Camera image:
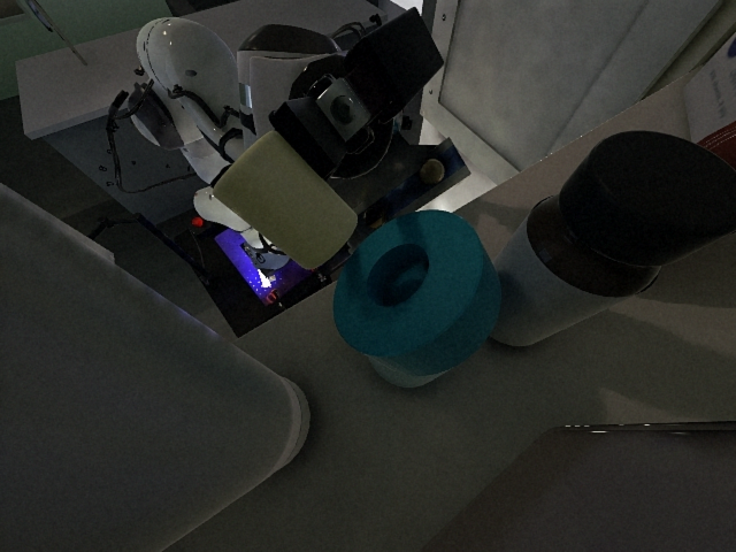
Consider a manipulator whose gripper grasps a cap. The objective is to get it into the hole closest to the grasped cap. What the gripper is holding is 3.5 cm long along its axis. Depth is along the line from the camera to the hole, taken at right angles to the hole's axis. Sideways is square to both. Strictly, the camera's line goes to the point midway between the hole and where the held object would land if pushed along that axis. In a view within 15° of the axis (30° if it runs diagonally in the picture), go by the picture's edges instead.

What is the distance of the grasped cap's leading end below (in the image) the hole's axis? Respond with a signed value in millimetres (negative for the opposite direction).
8.0
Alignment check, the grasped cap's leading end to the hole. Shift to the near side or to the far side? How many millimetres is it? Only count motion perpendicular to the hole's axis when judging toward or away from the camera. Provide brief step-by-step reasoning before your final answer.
Leading end at (331, 242), hole at (395, 273)
Gap along the axis ≈ 26.8 mm
Pushed straight in, it lands at (375, 282)
Its miss has a component of 8.4 px to the far side
Scale that way ≈ 1.73 px/mm
Offset = 8.4 / 1.73 = 4.9 mm
Answer: 4.9 mm to the near side
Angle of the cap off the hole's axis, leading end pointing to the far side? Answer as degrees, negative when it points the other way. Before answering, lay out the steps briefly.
If it were straight, the cap would be seen about 61° from end-on
It's seen about 73° from end-on
Its rear end leans 73 - 61 = 12° to the far side, so its leading end points to the near side
Answer: -12
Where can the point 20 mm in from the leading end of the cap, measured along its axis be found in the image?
(285, 197)
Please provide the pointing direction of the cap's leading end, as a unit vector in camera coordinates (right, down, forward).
[0.63, 0.62, 0.46]
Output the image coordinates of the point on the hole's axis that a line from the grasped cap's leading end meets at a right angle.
(353, 230)
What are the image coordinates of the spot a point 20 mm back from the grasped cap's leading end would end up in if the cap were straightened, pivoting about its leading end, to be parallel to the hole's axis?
(286, 201)
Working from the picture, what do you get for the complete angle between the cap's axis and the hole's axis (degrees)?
12
